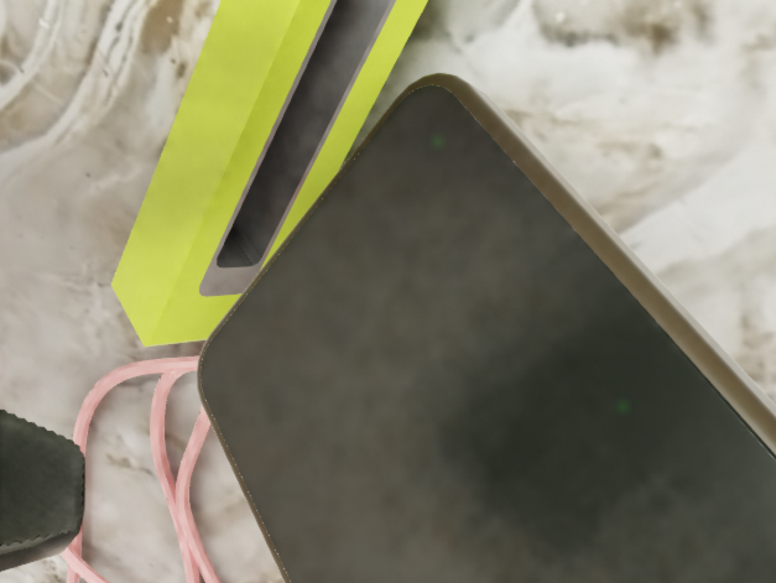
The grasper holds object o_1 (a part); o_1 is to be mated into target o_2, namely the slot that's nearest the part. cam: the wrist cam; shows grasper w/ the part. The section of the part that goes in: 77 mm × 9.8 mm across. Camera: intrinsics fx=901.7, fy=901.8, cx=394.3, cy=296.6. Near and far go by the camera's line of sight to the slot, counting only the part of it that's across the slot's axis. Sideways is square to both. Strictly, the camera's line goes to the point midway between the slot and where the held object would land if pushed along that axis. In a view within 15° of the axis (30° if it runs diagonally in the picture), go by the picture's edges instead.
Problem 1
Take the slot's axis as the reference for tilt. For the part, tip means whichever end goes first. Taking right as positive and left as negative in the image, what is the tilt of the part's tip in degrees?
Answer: 2°
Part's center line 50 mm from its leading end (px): (451, 439)
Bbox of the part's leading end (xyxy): [193, 69, 445, 352]
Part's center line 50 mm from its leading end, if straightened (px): (469, 438)
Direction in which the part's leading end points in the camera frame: [-0.47, -0.69, 0.55]

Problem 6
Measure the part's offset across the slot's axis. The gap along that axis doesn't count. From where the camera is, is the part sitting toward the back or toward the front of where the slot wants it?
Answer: back

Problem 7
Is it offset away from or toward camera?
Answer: Away
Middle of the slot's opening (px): (310, 112)
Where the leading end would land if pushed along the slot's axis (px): (271, 166)

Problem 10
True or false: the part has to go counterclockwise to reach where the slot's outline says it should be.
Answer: True.

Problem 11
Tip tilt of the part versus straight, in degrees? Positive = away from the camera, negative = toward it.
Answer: +5°

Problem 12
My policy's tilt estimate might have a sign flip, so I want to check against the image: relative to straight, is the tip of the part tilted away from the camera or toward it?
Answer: The tip is tilted away from the camera.
